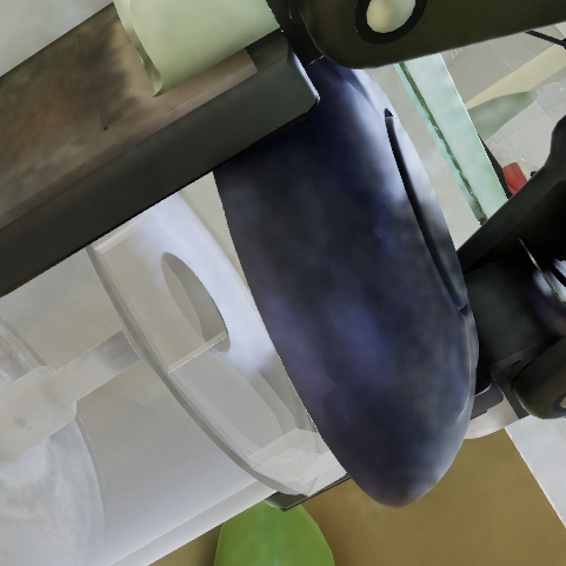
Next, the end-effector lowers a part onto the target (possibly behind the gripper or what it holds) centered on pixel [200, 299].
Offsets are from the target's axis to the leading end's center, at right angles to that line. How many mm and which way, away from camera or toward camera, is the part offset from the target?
2 mm toward the camera.

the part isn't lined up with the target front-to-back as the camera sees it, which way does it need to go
back, away from the camera

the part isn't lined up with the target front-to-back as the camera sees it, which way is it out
forward, toward the camera

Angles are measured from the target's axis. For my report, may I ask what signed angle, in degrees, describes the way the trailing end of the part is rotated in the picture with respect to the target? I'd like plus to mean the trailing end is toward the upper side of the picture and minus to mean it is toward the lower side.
-13°

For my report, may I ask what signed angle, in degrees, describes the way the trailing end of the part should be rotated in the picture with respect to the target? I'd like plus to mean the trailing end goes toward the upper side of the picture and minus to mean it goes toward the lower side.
+13°

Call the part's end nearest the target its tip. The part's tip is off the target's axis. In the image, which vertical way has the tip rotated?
Up

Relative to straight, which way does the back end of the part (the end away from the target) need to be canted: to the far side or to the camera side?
Far side

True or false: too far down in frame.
True

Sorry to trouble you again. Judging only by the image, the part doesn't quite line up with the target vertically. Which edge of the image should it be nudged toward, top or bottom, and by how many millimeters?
Top, 3 mm
